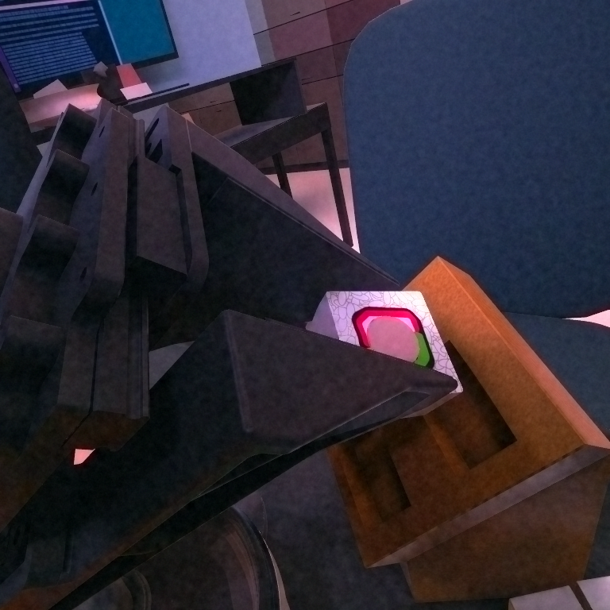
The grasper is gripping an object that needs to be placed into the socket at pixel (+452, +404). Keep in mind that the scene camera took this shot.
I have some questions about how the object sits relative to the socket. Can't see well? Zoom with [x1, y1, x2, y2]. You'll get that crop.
[300, 210, 610, 520]
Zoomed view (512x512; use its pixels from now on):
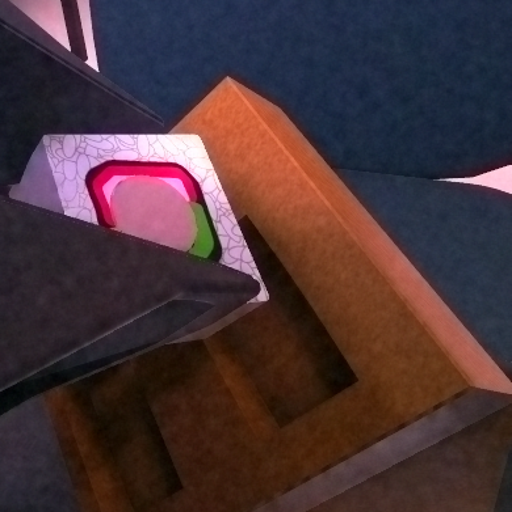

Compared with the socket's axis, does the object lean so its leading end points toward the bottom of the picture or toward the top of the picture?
up

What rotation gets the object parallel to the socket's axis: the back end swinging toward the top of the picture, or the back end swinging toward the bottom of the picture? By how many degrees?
up, 18°

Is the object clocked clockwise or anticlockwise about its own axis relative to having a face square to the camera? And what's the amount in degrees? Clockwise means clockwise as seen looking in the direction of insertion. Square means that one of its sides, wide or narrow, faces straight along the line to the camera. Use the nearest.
anticlockwise, 24°

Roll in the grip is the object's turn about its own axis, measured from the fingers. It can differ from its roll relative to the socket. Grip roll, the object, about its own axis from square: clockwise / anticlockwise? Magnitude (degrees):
clockwise, 10°

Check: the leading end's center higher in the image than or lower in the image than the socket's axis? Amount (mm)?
higher, 14.1 mm

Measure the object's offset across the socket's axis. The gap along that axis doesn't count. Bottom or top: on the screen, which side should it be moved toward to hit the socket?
bottom

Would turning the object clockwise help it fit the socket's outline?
No.

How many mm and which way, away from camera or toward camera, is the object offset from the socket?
10.1 mm away from the camera.

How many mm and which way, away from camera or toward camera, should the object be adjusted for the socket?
10.1 mm toward the camera.

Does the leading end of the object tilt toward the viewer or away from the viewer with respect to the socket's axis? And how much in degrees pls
toward, 15°

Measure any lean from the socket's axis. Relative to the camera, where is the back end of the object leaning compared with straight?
Away from the camera
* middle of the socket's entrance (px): (252, 321)
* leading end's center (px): (203, 235)
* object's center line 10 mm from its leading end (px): (163, 238)
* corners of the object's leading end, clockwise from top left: (198, 134), (271, 300), (208, 338), (151, 185)
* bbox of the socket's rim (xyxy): [169, 213, 361, 442]
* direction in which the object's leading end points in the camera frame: [0.93, -0.01, 0.37]
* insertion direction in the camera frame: [0.76, 0.27, 0.59]
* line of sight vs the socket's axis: 31°
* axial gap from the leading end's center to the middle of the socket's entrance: 8.7 mm
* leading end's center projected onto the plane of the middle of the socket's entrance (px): (227, 243)
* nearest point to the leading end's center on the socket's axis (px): (228, 315)
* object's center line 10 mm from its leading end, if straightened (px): (174, 225)
